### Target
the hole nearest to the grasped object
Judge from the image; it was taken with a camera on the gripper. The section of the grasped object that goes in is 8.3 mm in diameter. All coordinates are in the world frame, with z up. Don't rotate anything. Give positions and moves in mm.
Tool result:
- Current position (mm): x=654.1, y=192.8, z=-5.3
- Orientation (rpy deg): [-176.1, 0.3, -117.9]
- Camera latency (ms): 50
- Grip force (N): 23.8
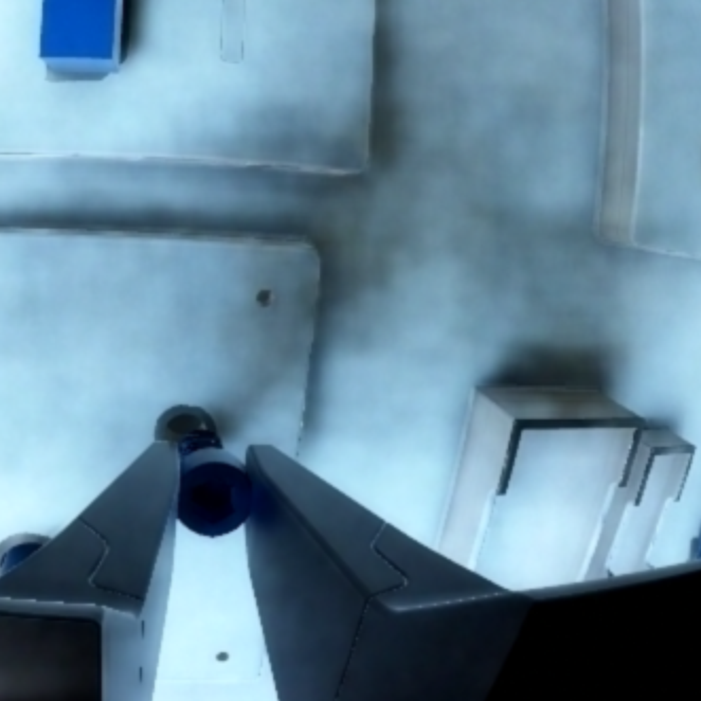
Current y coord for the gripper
192.8 mm

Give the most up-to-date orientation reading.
[-176.1, 0.3, -117.9]
